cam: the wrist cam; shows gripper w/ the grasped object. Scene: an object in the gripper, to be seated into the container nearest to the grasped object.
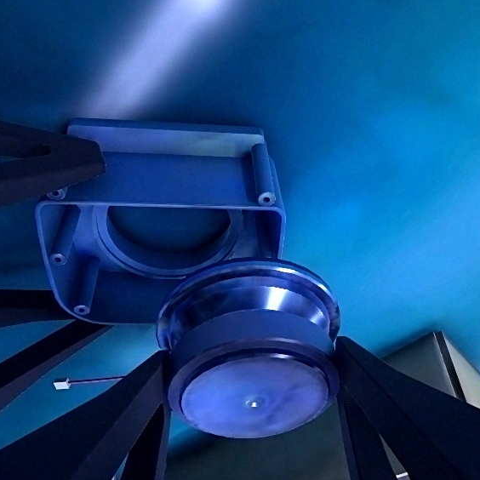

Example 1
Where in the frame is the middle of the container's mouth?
(166, 271)

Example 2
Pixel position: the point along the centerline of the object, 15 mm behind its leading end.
(252, 365)

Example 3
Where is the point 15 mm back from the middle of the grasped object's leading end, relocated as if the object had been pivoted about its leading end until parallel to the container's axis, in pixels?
(252, 365)

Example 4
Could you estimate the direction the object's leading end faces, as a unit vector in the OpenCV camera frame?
[-0.10, -0.66, 0.74]

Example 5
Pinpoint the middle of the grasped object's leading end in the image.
(248, 322)

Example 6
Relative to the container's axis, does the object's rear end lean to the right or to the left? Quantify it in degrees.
0°

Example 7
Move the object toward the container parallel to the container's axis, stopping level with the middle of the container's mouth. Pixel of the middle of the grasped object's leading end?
(242, 246)

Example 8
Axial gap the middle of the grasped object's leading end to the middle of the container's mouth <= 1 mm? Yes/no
No

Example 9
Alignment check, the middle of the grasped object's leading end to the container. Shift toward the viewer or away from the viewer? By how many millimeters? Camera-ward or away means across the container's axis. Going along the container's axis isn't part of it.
12 mm away

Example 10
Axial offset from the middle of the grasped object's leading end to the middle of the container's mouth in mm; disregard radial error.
33 mm

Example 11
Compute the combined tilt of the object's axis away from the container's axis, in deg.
0
